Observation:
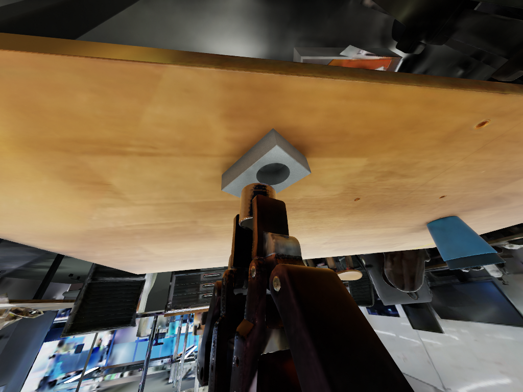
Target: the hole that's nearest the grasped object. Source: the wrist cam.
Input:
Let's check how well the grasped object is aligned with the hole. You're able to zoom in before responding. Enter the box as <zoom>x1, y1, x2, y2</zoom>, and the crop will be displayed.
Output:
<zoom>220, 120, 330, 230</zoom>
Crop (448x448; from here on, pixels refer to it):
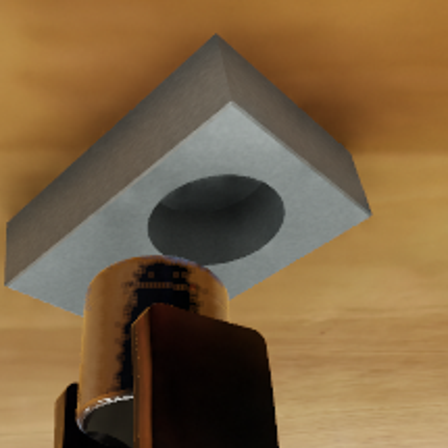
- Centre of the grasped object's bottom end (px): (156, 291)
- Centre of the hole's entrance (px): (216, 223)
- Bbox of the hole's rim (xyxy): [147, 174, 284, 265]
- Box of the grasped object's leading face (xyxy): [87, 250, 226, 326]
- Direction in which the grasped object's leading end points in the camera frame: [0.00, -0.85, 0.53]
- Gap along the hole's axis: 0.0202 m
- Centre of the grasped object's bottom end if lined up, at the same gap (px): (230, 300)
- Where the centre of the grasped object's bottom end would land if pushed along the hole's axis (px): (147, 212)
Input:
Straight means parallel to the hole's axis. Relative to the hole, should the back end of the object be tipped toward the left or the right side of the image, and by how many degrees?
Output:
Toward the right side, 6 degrees
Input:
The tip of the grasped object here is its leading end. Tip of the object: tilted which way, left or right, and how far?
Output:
6° to the right
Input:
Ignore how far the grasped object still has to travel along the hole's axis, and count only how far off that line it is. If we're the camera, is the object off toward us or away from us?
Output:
toward us
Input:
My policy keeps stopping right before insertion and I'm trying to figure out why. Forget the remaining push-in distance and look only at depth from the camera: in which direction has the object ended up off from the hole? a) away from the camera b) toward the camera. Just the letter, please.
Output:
b
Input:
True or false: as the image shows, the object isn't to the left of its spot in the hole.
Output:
False
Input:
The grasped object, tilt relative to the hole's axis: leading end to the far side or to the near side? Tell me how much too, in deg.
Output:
0 degrees
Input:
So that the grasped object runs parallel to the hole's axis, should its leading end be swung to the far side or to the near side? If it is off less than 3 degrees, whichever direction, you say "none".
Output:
none
